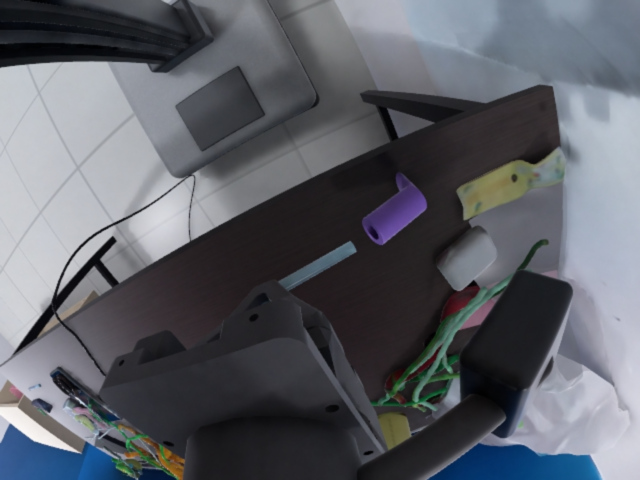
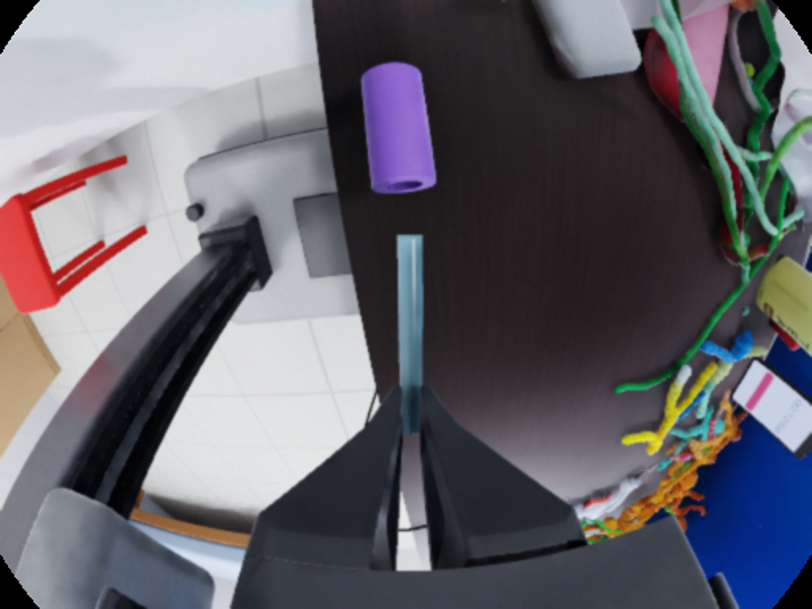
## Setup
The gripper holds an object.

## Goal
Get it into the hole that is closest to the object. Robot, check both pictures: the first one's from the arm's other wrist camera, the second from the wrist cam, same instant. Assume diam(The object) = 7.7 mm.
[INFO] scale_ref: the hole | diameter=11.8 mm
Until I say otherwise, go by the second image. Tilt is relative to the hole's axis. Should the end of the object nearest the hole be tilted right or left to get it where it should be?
left
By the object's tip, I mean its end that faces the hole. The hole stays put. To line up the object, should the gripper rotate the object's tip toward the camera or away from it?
Rotate the tip 4° away from the camera.
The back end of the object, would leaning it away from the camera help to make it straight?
No
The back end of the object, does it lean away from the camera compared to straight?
Yes
